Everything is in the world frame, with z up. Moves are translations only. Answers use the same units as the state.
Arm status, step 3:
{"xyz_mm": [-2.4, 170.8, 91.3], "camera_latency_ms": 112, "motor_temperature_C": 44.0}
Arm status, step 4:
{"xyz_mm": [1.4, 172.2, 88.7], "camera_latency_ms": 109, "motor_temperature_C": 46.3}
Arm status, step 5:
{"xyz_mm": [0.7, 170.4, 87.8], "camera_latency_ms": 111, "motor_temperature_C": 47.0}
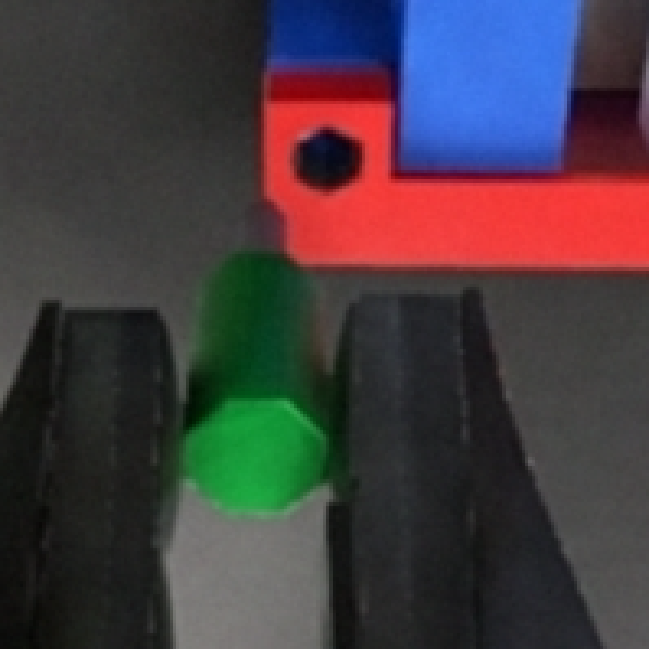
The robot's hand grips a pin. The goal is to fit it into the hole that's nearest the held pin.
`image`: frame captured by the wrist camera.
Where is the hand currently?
[0.7, 170.4, 87.8]

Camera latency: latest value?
111 ms

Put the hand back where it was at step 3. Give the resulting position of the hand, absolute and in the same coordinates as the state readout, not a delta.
[-2.4, 170.8, 91.3]

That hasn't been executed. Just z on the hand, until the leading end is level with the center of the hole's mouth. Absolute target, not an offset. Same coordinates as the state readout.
[0.7, 170.4, 81.3]
